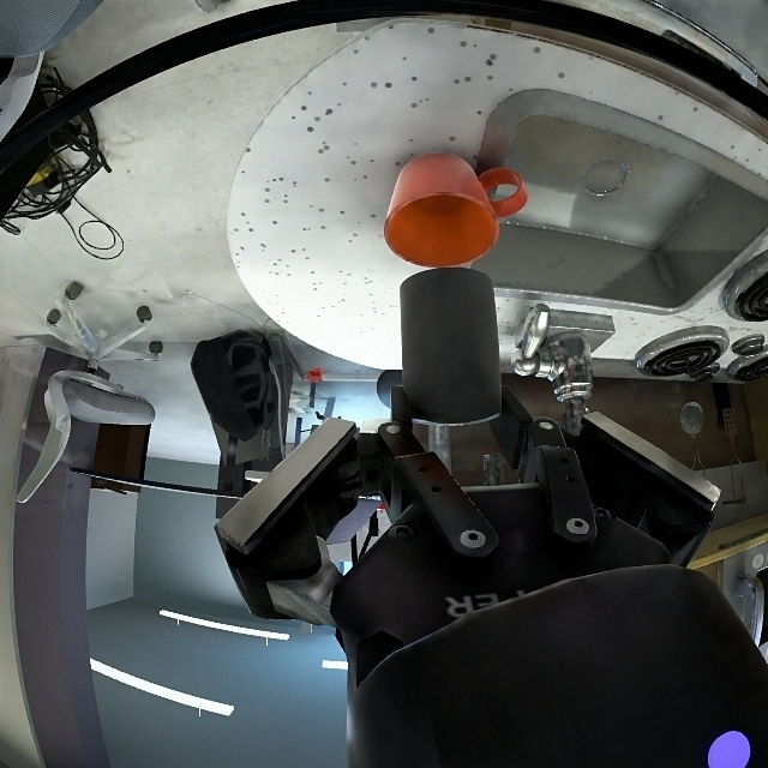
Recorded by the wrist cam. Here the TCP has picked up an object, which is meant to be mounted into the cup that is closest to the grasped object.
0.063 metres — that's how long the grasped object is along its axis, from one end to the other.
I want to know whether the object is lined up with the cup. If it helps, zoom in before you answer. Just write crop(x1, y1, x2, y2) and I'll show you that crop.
crop(210, 110, 610, 510)
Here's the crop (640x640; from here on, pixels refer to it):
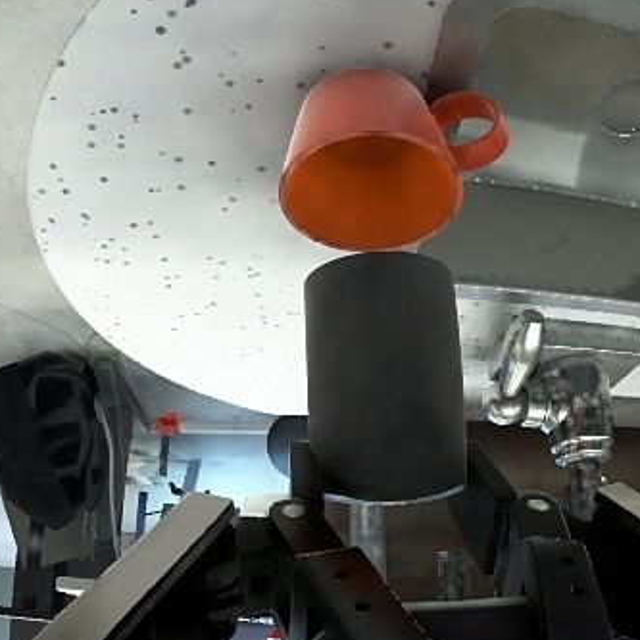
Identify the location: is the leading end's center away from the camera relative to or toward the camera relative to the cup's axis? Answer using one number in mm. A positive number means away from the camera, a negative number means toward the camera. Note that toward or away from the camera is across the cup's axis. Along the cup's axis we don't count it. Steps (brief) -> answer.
Leading end at [378, 282], cup at [371, 198]
Gap along the axis ≈ 31.9 mm
Pushed straight in, it lands at [372, 200]
Its miss has a component of 1.5 px away from the camera
Scale that way ≈ 2.08 px/mm
Offset = 1.5 / 2.08 = 0.7 mm
Answer: 0.7
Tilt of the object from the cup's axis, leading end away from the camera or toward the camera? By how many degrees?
11° toward
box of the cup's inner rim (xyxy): [286, 136, 456, 249]
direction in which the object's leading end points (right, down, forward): [-0.02, -0.99, 0.15]
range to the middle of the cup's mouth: 19.5 cm
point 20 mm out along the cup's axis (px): [375, 248]
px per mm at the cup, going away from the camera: 2.1
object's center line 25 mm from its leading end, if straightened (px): [383, 359]
